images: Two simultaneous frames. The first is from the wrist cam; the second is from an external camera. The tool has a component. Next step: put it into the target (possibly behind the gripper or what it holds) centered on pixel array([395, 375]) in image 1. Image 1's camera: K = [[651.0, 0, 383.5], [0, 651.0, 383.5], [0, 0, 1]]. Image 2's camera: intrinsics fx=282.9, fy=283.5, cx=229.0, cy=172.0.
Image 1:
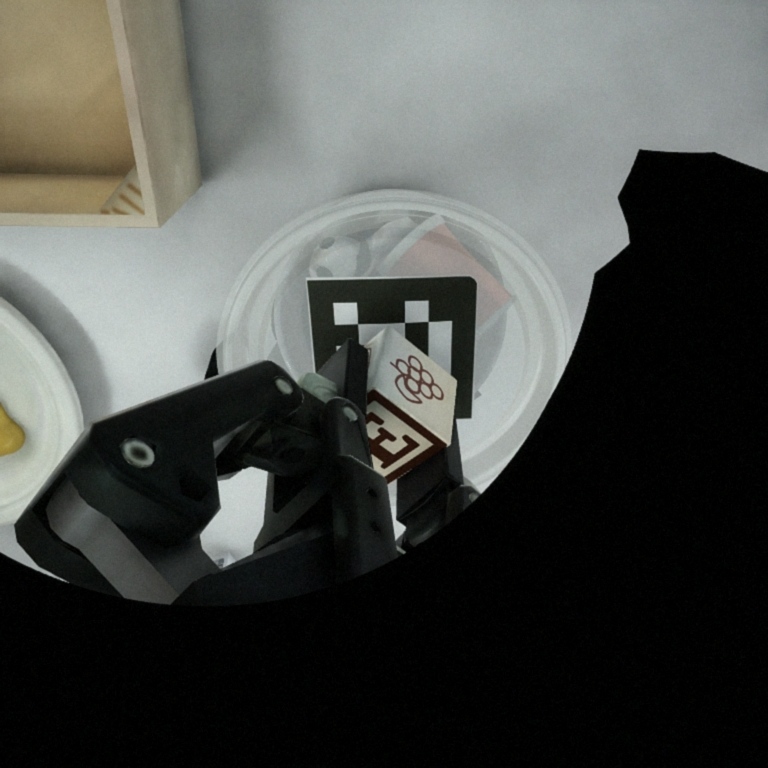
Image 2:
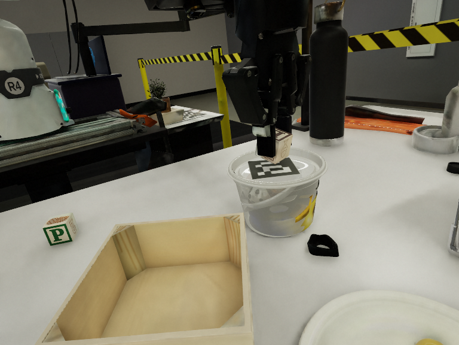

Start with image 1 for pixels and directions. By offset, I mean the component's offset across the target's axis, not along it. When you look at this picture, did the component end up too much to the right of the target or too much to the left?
left
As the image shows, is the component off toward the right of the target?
No
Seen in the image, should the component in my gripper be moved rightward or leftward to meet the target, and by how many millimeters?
Rightward, 1 mm
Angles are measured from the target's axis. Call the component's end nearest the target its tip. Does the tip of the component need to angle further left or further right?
Further left
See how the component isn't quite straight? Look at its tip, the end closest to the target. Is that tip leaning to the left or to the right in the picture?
Right
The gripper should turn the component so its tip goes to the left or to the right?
So the tip goes to the left.
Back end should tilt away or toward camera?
toward
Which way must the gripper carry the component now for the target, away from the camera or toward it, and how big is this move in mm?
Away from the camera, 5 mm.
